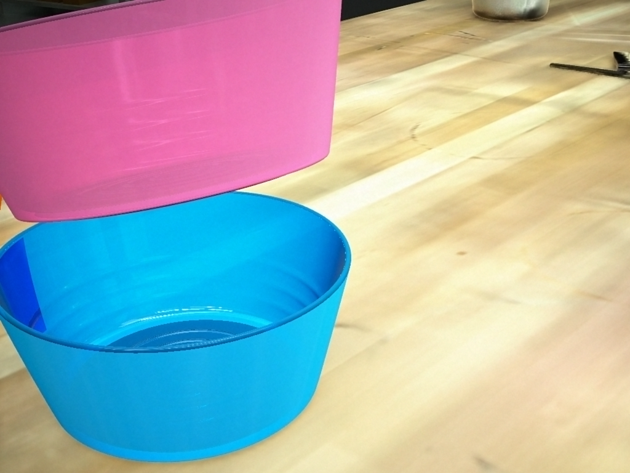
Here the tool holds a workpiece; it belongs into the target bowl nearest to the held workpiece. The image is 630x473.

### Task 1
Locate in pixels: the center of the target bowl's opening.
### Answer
(172, 256)
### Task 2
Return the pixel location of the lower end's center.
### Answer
(177, 186)
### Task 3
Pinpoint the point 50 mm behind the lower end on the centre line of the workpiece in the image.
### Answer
(140, 18)
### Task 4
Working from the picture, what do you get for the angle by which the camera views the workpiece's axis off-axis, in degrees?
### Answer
84°
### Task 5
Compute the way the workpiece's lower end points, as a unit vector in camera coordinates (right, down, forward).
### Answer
[0.19, 0.96, 0.19]
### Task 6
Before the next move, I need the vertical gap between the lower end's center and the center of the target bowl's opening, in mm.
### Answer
31 mm
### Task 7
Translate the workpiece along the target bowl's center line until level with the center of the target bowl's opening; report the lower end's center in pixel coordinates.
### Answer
(186, 279)
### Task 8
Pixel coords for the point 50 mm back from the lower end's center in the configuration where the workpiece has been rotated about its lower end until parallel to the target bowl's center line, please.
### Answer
(161, 18)
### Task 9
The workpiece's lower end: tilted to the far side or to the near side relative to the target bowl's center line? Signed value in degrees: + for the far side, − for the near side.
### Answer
-14
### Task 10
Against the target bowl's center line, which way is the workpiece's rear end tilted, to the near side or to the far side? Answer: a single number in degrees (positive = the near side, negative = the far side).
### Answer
-14
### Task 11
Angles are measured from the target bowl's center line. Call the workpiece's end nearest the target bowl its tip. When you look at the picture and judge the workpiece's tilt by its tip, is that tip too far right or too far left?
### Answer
The tip is too far right.
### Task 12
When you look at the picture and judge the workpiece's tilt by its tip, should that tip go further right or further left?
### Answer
The tip should go further left.
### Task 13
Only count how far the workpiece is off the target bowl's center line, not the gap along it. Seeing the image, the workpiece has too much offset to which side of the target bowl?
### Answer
The right
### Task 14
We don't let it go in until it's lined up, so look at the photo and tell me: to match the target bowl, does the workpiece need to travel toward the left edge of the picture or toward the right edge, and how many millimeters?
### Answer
Toward the left edge, 4 mm
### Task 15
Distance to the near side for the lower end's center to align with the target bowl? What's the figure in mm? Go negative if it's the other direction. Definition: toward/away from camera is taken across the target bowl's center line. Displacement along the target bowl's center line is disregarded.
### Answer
-18
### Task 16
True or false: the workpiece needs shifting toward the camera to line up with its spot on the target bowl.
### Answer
False
